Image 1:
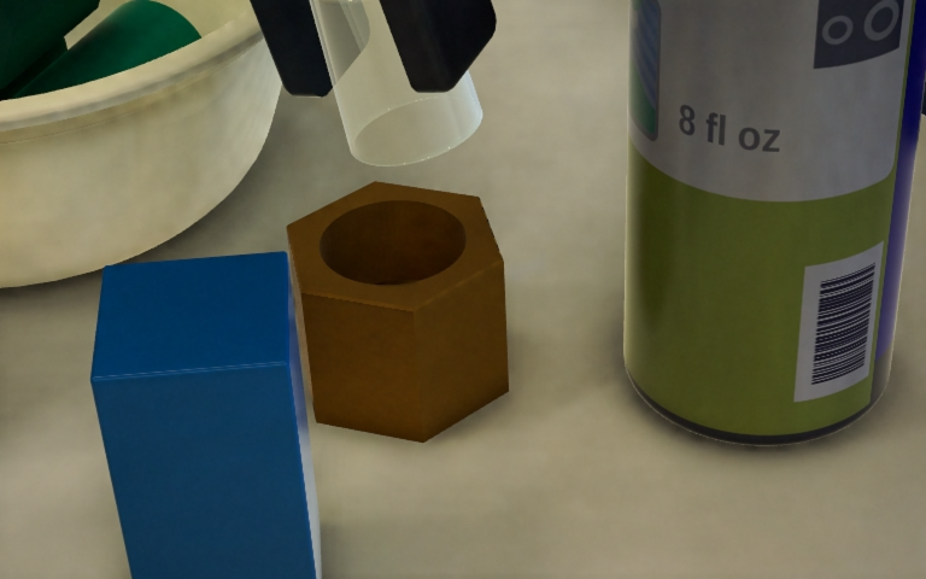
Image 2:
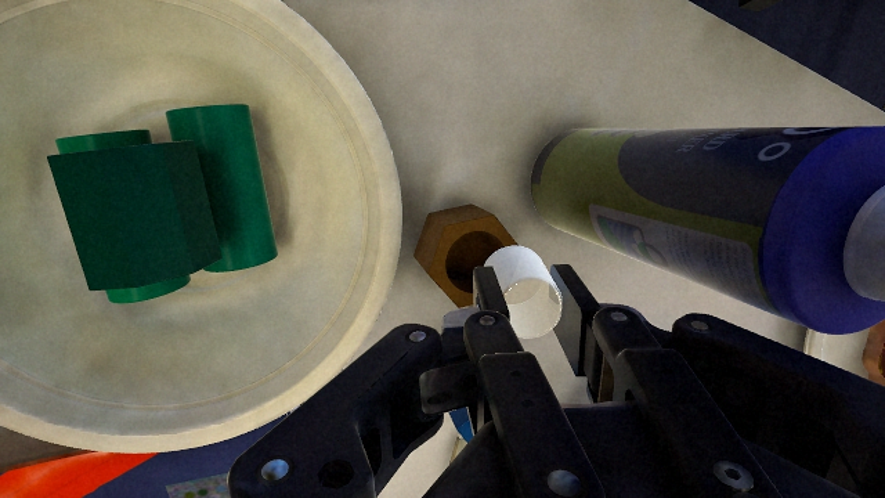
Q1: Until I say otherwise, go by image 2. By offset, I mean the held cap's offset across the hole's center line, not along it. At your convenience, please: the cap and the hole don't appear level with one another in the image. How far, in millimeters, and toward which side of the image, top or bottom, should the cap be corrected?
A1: Toward the bottom, 0.9 mm
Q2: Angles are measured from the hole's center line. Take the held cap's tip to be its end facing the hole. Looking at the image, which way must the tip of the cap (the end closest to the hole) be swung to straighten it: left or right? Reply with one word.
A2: left
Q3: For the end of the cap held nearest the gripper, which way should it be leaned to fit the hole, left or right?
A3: right
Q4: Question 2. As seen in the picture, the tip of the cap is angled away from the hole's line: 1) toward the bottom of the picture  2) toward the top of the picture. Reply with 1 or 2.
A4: 2
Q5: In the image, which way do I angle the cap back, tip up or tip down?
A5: Tip down
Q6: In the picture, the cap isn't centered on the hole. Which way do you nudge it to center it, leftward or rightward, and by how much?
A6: Leftward, 6.2 mm
